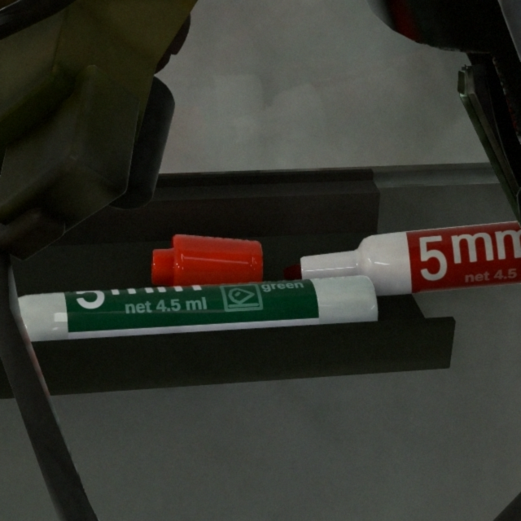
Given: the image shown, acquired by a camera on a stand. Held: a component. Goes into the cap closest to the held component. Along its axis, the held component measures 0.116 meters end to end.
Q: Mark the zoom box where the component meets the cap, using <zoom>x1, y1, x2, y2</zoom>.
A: <zoom>210, 180, 390, 360</zoom>
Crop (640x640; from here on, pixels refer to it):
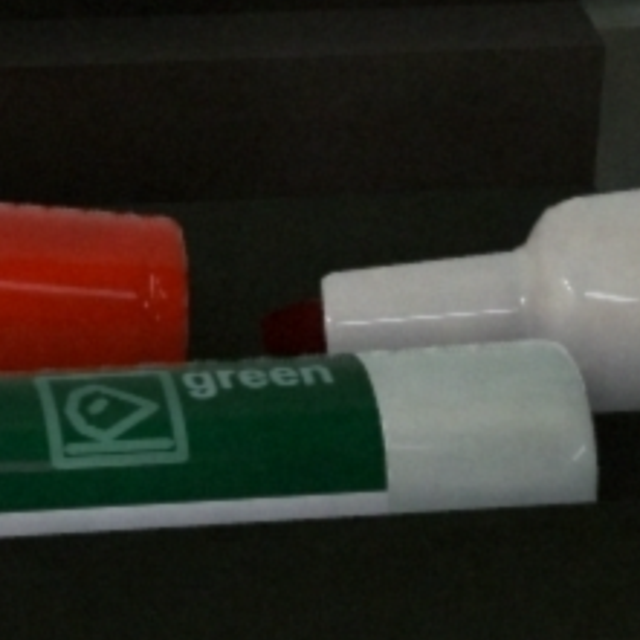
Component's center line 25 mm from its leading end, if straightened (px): (572,339)

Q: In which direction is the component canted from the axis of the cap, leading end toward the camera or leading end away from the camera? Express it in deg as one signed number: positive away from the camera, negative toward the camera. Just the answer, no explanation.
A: 11

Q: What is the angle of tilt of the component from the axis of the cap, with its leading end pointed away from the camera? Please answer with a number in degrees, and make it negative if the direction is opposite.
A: 11
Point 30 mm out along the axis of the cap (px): (550,322)

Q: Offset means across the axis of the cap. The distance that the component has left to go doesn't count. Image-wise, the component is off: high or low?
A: Low

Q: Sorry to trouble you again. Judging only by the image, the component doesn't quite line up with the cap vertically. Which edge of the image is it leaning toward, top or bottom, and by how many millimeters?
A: Bottom, 1 mm
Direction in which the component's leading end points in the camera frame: [-0.99, 0.09, 0.05]
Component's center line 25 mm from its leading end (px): (578,305)
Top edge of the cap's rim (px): (176,229)

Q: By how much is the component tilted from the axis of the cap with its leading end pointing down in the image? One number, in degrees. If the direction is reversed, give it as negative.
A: 6
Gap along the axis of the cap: 7 mm
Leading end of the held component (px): (262,334)
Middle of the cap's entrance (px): (174,316)
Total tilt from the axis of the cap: 13°
